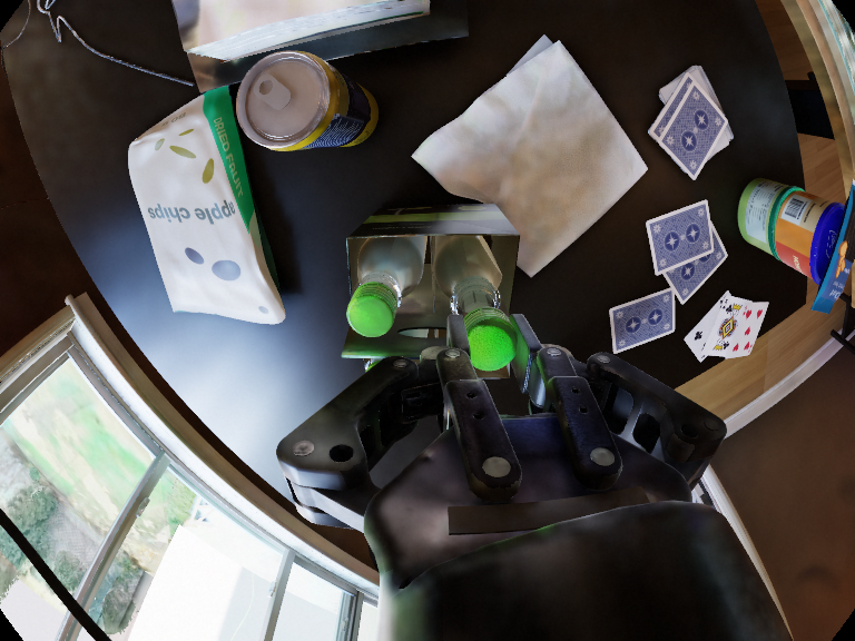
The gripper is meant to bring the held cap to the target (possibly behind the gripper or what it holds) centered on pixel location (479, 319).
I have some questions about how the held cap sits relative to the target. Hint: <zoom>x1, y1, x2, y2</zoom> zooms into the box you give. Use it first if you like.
<zoom>420, 250, 540, 370</zoom>
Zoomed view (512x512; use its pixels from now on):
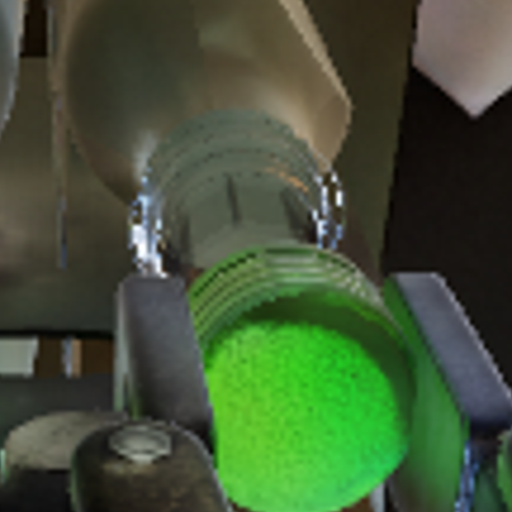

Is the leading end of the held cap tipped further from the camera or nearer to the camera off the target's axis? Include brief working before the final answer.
Leading end at (278, 350)
10 mm back along its center line: (293, 383)
If it were straight, that would be at (288, 397)
The difference has a component of 11.6 px nearer to the camera
At about 7.96 px/mm, that's 11.6 / 7.96 = 1.5 mm
Its back end leans asin(1.5 / 10) = 9° that way, so its leading end points further from the camera
So: further
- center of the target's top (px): (252, 295)
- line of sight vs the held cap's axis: 23 degrees
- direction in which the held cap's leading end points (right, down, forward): [-0.01, -0.32, 0.95]
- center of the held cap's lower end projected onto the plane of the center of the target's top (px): (264, 287)
